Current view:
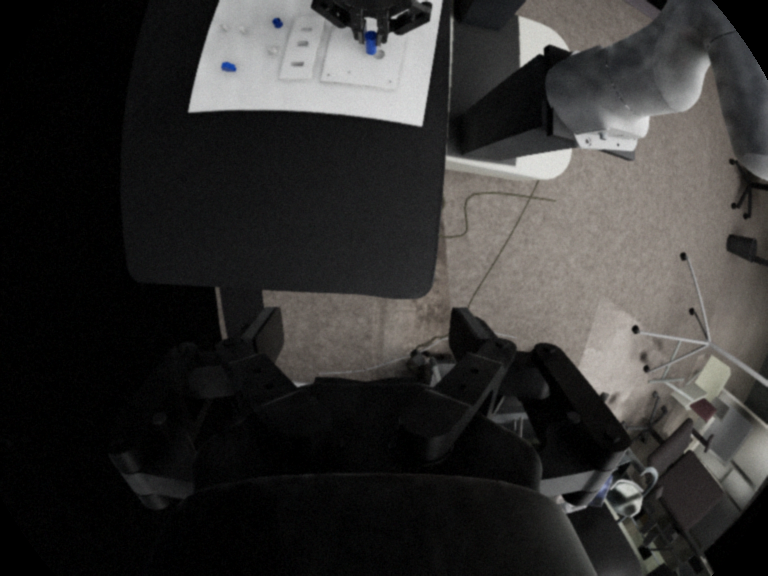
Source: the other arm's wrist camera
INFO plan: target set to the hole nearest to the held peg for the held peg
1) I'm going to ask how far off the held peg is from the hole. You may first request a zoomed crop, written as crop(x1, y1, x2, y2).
crop(330, 10, 430, 110)
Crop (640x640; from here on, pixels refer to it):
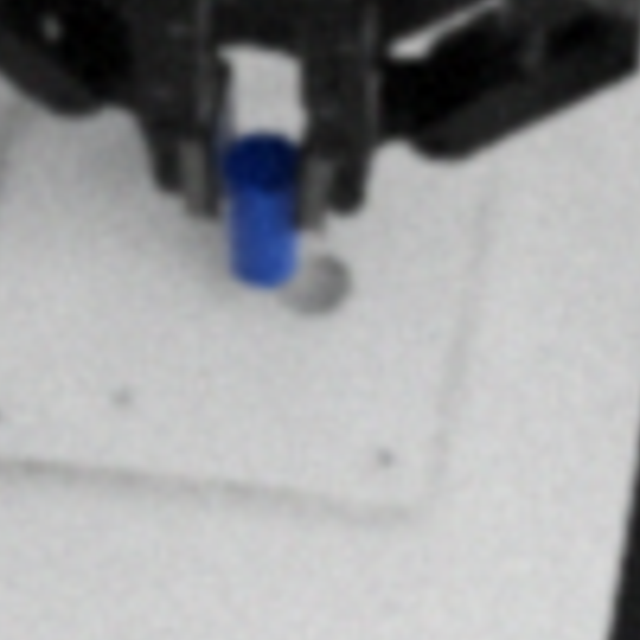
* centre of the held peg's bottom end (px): (263, 259)
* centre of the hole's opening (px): (312, 282)
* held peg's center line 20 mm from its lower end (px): (263, 221)
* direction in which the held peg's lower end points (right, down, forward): [-0.04, -0.31, 0.95]
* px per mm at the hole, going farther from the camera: 3.6
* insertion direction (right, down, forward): [-0.03, -0.31, 0.95]
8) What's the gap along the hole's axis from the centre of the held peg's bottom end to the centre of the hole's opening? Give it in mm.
Can't tell exactly at this size: about 0 to 34 mm. A closer look would settle it.
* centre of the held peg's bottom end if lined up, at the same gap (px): (313, 264)
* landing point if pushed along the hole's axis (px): (263, 277)
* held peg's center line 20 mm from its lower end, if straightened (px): (262, 221)
